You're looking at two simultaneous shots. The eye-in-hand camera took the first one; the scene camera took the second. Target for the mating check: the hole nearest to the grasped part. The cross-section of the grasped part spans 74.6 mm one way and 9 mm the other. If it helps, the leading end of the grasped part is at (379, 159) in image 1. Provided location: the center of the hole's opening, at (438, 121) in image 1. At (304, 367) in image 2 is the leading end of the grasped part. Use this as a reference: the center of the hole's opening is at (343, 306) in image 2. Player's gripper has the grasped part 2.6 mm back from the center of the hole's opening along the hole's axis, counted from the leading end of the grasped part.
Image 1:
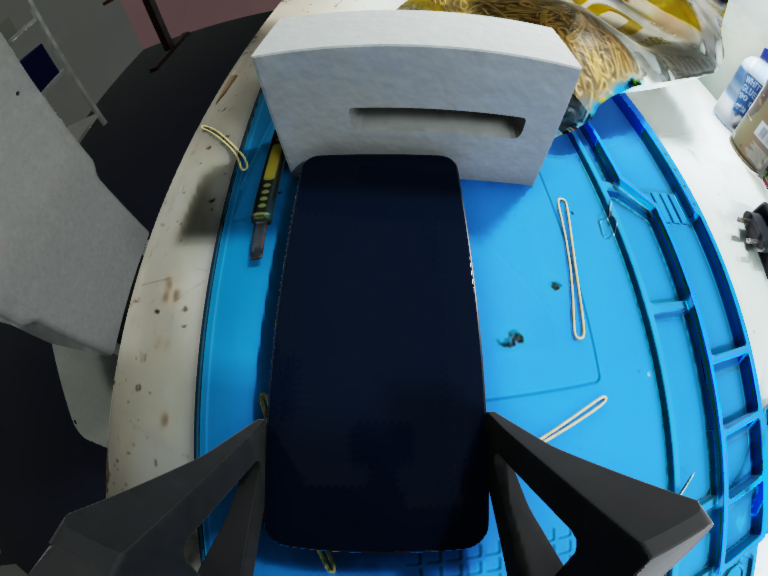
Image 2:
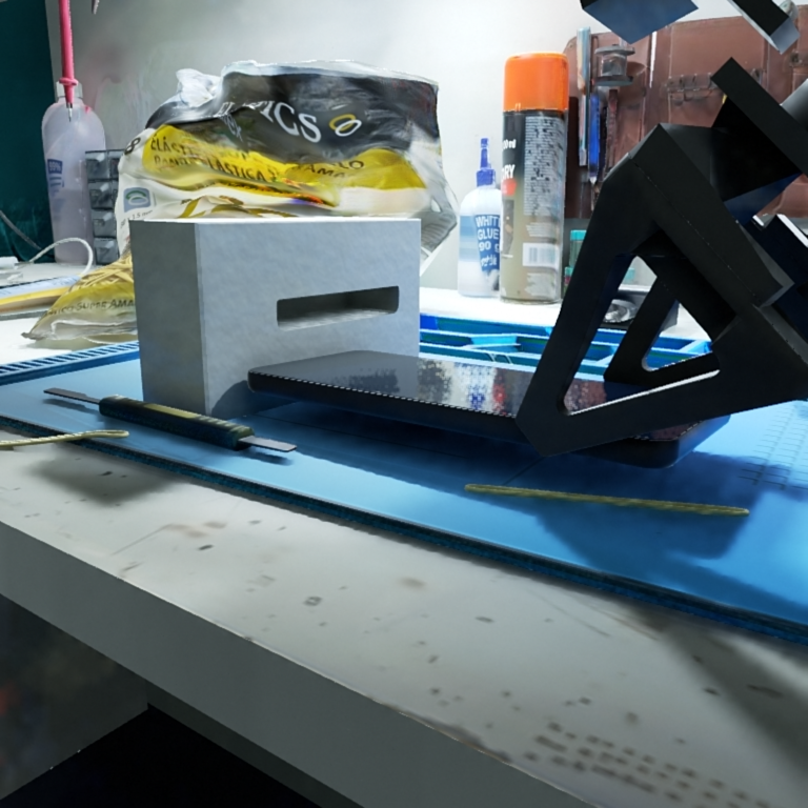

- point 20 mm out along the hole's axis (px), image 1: (440, 150)
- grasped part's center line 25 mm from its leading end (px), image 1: (378, 197)
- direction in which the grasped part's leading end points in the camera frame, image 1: [0.00, -0.91, 0.42]
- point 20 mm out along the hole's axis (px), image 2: (377, 311)
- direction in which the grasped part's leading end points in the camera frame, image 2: [-0.81, -0.14, 0.57]
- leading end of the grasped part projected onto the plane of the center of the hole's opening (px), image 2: (300, 366)
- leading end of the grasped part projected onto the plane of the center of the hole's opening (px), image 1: (379, 155)
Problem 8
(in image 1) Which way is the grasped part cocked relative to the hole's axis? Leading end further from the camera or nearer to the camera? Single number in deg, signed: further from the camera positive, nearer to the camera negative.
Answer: 0.7
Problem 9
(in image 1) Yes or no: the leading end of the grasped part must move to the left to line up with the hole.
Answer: no
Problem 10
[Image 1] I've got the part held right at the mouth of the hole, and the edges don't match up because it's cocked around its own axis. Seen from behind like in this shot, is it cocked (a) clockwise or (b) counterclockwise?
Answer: a
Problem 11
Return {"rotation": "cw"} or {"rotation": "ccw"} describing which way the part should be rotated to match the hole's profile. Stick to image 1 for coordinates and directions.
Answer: {"rotation": "ccw"}
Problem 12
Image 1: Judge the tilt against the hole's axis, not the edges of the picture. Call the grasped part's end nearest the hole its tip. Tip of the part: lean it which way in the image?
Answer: Right
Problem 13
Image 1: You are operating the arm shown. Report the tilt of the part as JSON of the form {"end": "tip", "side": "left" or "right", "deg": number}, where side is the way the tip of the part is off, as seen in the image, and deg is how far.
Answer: {"end": "tip", "side": "left", "deg": 3.1}
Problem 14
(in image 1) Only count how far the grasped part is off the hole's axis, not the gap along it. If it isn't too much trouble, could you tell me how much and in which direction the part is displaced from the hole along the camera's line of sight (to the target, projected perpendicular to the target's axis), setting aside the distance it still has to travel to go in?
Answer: 23.0 mm away from the camera
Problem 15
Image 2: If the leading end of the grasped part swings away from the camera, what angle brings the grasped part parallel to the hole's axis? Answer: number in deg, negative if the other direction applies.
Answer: 2.8
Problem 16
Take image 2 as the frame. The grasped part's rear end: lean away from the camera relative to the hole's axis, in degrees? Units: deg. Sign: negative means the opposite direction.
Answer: 2.8
